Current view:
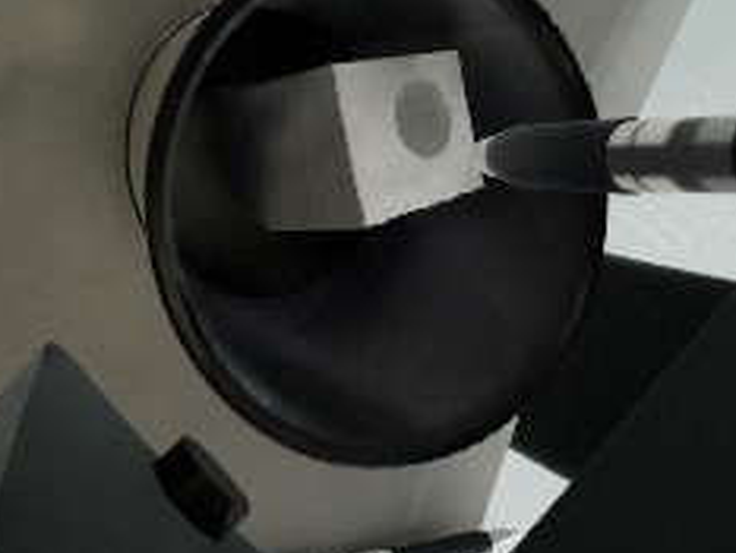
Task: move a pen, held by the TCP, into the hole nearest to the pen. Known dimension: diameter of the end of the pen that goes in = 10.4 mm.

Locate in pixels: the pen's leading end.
[471, 156]
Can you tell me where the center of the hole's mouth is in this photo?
[424, 118]
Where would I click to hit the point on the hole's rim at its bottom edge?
[430, 159]
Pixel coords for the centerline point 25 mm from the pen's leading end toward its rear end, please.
[535, 156]
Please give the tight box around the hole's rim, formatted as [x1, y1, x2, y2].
[395, 79, 451, 158]
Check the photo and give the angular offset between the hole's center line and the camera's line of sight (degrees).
42
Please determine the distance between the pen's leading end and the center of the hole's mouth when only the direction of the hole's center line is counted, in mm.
10.3
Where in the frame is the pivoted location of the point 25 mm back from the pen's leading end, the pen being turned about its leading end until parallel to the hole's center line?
[570, 143]
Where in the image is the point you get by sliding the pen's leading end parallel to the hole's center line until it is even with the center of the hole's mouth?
[437, 160]
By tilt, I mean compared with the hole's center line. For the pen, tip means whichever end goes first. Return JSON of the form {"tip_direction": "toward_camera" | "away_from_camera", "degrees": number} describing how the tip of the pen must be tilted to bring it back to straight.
{"tip_direction": "toward_camera", "degrees": 20}
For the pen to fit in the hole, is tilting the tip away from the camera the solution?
No
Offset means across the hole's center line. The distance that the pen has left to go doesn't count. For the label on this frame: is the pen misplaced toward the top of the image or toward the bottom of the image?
Bottom
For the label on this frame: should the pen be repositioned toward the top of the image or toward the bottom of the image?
Top
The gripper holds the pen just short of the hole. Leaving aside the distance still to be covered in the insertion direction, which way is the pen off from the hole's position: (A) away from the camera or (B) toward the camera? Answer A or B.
A
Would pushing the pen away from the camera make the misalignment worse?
Yes
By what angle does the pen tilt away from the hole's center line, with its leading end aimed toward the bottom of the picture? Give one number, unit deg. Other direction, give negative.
-2
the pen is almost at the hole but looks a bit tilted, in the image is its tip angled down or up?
its tip is angled up.
